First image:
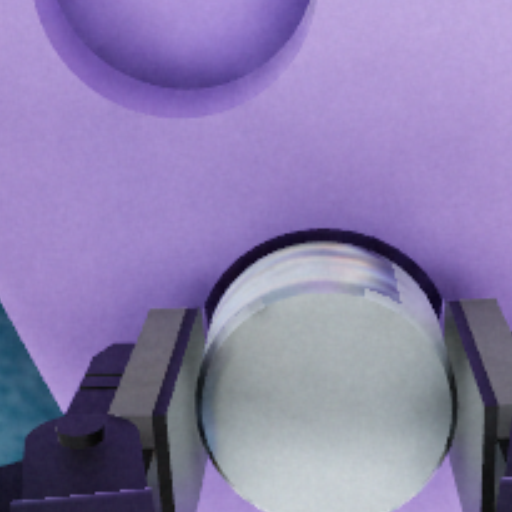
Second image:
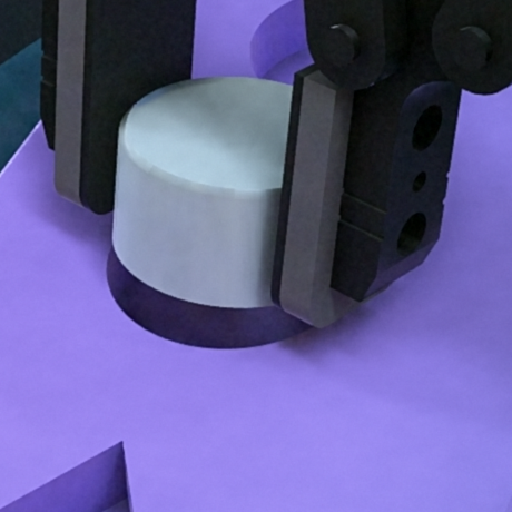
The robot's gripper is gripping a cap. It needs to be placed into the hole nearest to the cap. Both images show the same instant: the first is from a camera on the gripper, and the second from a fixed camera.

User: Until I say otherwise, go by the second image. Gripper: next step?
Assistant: Tilt the cap's rear end 7° to the left and 8° nearer to the camera, pivoting on its leading end. Then guide it straight in.
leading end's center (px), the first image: [325, 358]
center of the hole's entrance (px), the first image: [325, 343]
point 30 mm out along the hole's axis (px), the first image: [331, 477]
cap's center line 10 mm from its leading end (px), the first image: [326, 388]
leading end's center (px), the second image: [229, 241]
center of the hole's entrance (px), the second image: [231, 261]
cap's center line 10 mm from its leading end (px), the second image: [235, 181]
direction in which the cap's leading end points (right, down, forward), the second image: [-0.02, 0.86, 0.51]
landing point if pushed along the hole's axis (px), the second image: [230, 261]
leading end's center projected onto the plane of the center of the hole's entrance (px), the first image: [324, 344]
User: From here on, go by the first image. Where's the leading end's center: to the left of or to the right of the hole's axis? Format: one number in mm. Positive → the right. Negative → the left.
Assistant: 0
